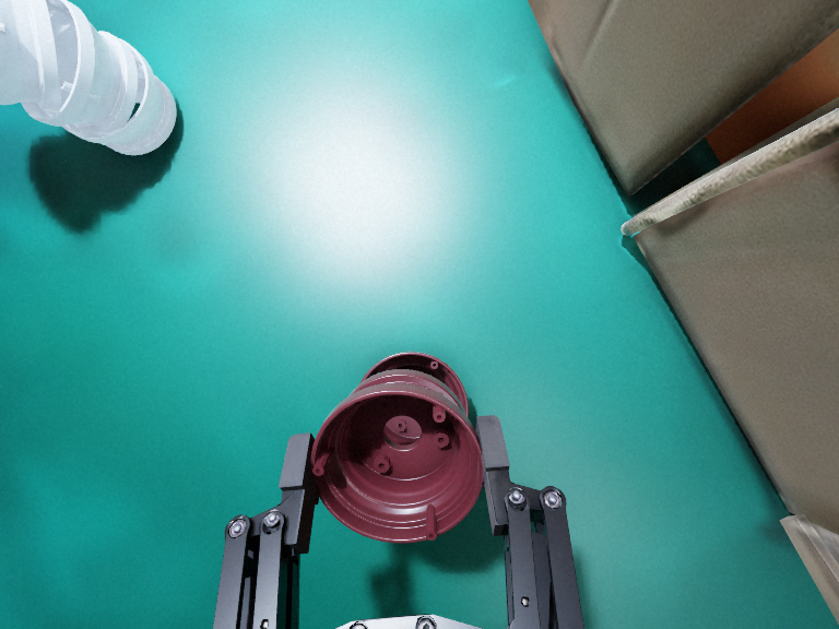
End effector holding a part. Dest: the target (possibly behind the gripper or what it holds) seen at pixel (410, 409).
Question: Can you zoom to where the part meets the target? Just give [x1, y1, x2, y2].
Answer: [270, 300, 510, 540]
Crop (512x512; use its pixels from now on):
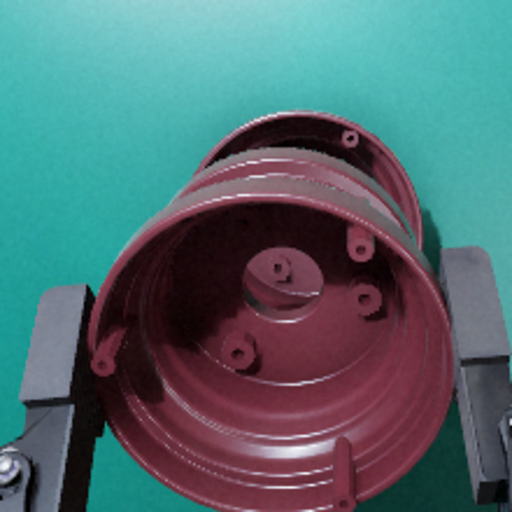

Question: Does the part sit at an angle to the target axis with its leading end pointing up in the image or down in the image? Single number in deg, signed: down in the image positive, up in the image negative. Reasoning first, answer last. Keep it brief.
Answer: Leading end at (284, 274)
30 mm back along its center line: (268, 376)
If it were straight, that would be at (267, 326)
The difference has a component of 53.0 px down in the image
At about 6.54 px/mm, that's 53.0 / 6.54 = 8.1 mm
Its rear end leans asin(8.1 / 30) = 16° that way, so its leading end points up in the image
So: -16
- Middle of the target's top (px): (300, 234)
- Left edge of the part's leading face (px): (149, 273)
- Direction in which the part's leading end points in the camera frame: [0.04, -0.23, 0.97]

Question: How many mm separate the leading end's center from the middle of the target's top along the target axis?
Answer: Can't tell exactly when looking along the axis: probably 34 to 54 mm. A look from the side would settle it.
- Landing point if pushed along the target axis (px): (297, 233)
